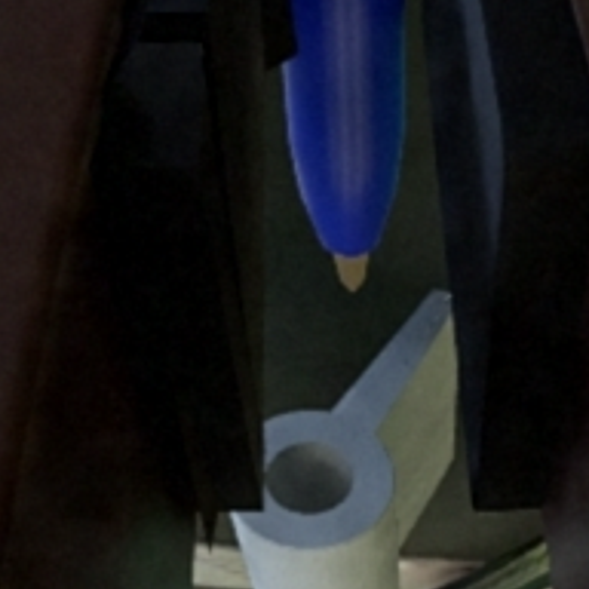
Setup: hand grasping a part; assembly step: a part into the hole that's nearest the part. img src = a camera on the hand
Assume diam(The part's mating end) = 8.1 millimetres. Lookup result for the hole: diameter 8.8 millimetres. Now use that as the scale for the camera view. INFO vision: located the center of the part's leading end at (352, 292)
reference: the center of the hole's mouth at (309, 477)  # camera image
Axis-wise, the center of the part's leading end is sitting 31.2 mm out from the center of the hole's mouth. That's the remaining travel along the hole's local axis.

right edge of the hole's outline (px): (354, 473)
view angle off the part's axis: 36.3 deg
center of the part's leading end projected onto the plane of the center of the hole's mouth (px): (365, 463)

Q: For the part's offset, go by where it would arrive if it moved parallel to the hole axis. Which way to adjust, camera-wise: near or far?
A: Near.
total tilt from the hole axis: 0.8 deg
